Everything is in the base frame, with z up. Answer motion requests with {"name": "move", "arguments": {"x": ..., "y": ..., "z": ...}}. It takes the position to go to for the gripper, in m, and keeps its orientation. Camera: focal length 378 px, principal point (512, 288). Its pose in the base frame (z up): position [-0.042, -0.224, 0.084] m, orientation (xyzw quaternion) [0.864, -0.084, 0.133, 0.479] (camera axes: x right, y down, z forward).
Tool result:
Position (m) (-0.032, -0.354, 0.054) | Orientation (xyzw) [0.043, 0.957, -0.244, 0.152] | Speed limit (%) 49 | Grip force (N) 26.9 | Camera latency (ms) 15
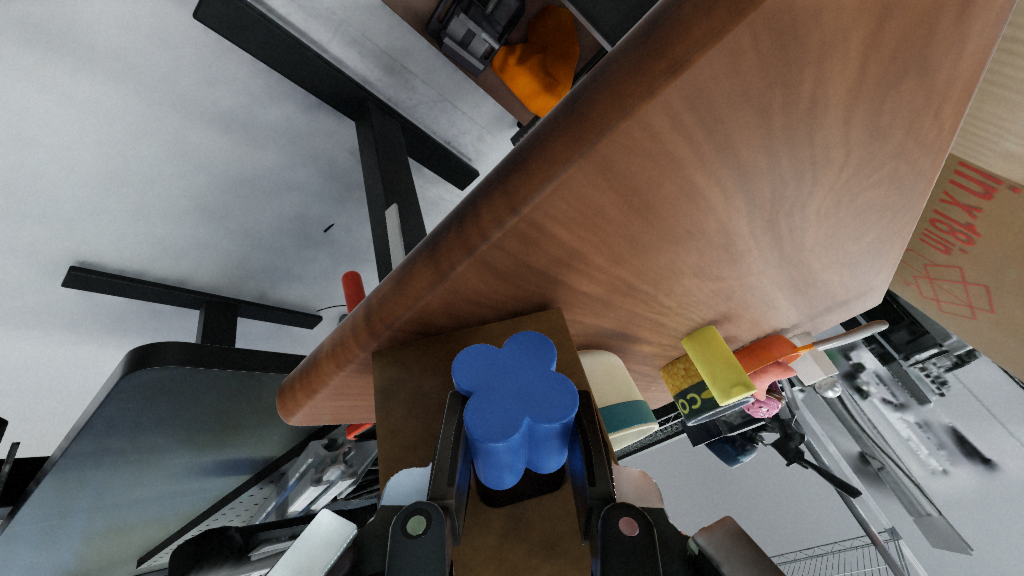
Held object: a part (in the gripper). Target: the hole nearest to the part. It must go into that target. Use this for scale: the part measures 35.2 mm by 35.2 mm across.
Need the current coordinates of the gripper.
(-0.032, -0.354, 0.054)

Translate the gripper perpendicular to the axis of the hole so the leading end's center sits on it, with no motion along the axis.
{"name": "move", "arguments": {"x": -0.033, "y": -0.354, "z": 0.056}}

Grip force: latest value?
26.9 N
